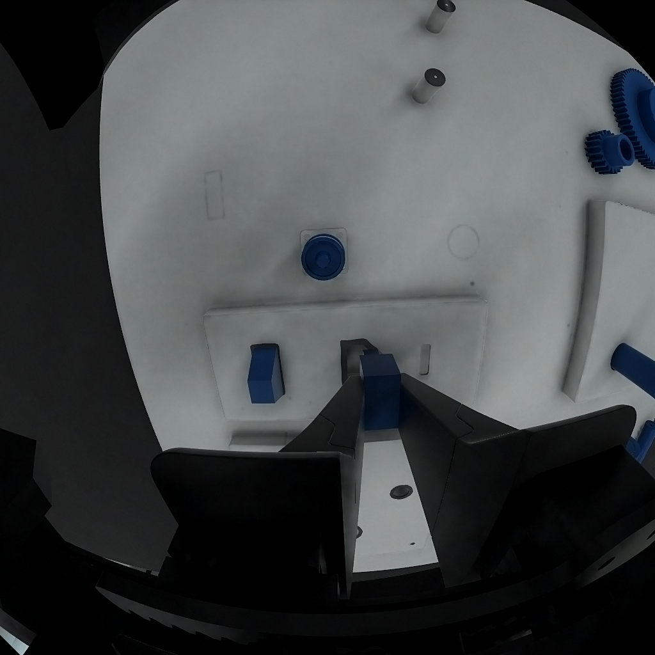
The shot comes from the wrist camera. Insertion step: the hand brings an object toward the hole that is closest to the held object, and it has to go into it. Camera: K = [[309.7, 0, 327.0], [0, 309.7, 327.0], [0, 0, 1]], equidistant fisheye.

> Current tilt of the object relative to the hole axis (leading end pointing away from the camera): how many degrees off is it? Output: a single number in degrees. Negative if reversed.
1
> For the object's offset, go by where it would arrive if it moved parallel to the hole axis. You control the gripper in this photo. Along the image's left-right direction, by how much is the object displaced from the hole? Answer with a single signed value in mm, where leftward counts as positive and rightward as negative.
-5.0 mm
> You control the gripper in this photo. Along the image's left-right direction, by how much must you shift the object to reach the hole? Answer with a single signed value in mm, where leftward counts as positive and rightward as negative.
+5.0 mm
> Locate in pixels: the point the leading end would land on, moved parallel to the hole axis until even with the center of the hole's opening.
(372, 367)
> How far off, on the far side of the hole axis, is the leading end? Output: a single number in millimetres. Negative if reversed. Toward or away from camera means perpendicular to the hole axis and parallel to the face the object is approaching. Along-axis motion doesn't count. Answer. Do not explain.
1.9
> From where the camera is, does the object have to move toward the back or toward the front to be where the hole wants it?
front
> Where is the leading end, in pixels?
(372, 368)
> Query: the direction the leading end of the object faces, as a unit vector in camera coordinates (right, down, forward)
[0.02, -0.32, 0.95]
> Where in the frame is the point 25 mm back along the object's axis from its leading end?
(381, 401)
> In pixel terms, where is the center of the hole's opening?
(359, 365)
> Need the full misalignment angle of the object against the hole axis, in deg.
1 degree
